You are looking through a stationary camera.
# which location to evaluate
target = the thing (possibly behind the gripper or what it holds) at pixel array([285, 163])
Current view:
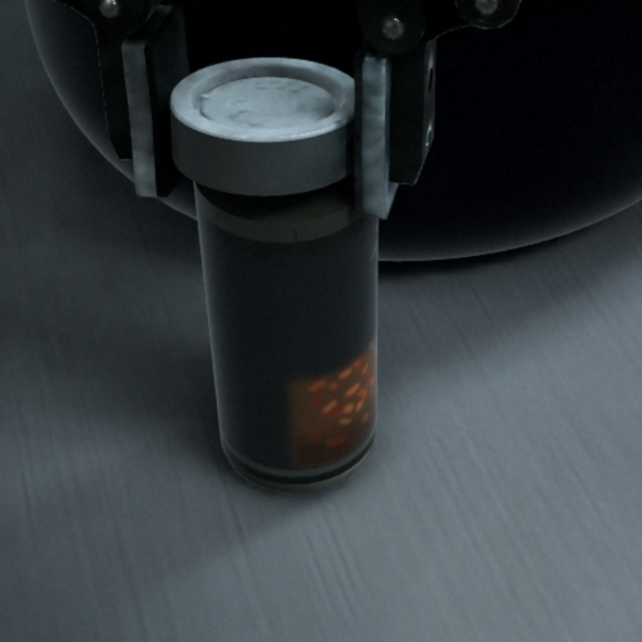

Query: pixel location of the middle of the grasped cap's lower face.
(267, 151)

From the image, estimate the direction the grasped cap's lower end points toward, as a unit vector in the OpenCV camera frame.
[0.00, 0.84, 0.55]

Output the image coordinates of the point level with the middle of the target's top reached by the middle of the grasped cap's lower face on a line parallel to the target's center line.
(269, 171)

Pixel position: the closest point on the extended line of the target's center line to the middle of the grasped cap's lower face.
(284, 143)

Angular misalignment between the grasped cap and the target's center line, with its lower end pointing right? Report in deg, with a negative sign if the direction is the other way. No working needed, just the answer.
-3

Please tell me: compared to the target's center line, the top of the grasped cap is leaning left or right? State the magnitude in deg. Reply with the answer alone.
Right, 3°

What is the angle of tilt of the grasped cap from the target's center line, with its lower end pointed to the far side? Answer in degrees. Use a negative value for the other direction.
-10

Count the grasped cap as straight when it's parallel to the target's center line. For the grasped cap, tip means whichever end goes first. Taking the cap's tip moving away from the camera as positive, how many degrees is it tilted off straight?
-10°

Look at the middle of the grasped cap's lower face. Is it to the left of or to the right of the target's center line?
Left

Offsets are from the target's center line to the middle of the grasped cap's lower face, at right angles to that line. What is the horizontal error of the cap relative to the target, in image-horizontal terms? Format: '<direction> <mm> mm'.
left 3.6 mm
